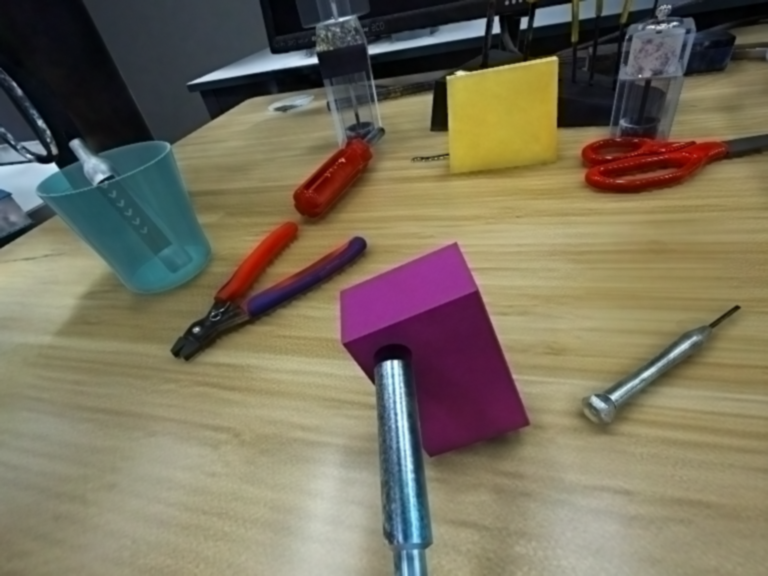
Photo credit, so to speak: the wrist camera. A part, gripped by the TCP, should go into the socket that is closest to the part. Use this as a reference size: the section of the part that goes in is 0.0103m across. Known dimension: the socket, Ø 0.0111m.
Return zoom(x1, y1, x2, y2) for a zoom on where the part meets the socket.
zoom(280, 260, 520, 500)
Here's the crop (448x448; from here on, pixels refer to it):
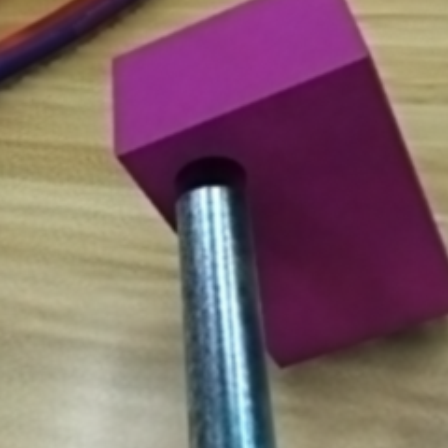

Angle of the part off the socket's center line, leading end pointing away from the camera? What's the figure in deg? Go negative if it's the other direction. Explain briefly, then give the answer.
If it were straight, the part would be seen about 50° from end-on
It's seen about 65° from end-on
Its rear end leans 65 - 50 = 15° away from the camera, so its leading end points towards the camera
Answer: -15

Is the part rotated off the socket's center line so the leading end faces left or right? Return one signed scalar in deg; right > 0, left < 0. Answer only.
+4

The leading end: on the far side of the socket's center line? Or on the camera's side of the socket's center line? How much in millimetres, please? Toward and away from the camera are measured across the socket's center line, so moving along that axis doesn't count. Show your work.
Leading end at (212, 199), socket at (210, 182)
Gap along the axis ≈ 5.2 mm
Pushed straight in, it lands at (207, 172)
Its miss has a component of 9.7 px towards the camera
Scale that way ≈ 4.53 px/mm
Offset = 9.7 / 4.53 = 2.1 mm
Answer: 2.1 mm to the camera's side
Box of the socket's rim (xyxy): [173, 156, 247, 206]
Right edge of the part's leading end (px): (248, 196)
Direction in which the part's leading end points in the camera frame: [-0.06, -0.80, 0.59]
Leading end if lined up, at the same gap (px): (214, 209)
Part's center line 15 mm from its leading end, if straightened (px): (226, 290)
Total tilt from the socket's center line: 16°
